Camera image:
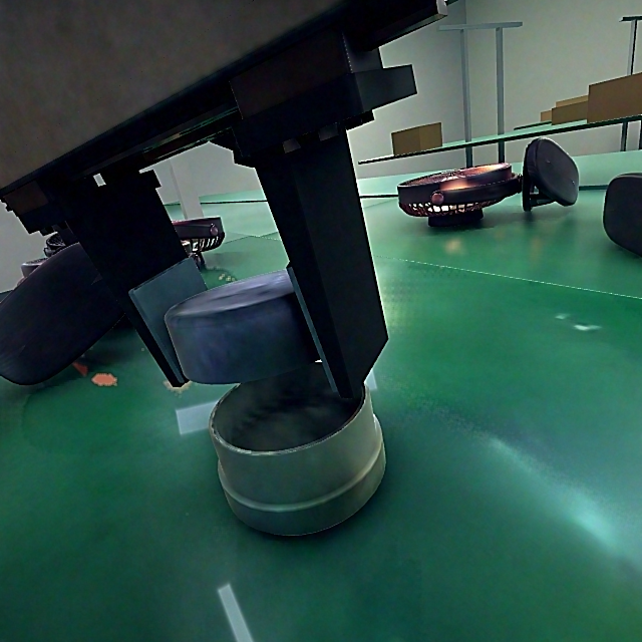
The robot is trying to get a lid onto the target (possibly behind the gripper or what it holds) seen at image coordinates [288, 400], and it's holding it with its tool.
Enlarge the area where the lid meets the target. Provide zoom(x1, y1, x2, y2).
zoom(110, 210, 420, 520)
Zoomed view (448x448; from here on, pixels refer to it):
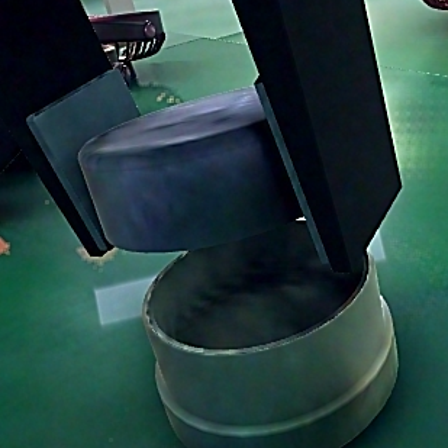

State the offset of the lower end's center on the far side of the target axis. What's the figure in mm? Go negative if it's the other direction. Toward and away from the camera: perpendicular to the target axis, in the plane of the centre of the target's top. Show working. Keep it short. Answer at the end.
Lower end at (234, 191), target at (258, 275)
Gap along the axis ≈ 21.9 mm
Pushed straight on, it lands at (254, 268)
Its miss has a component of 8.4 px farther from the camera
Scale that way ≈ 2.08 px/mm
Offset = 8.4 / 2.08 = 4.0 mm
Answer: +4.0

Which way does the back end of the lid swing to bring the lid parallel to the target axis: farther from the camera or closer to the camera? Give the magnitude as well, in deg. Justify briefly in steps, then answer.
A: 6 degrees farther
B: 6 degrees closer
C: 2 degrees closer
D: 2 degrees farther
Lower end at (234, 191)
20 mm back along its center line: (212, 112)
If it were straight, that would be at (214, 113)
The difference has a component of 2.5 px farther from the camera
At about 1.14 px/mm, that's 2.5 / 1.14 = 2.2 mm
Its back end leans asin(2.2 / 20) = 6° that way, so its lower end points closer to the camera
Answer: B

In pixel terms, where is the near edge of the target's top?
(277, 350)

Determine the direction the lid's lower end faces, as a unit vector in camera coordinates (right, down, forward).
[0.22, 0.94, 0.27]

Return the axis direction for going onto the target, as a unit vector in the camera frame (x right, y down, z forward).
[0.19, 0.91, 0.37]

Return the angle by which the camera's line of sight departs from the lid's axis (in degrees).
73 degrees
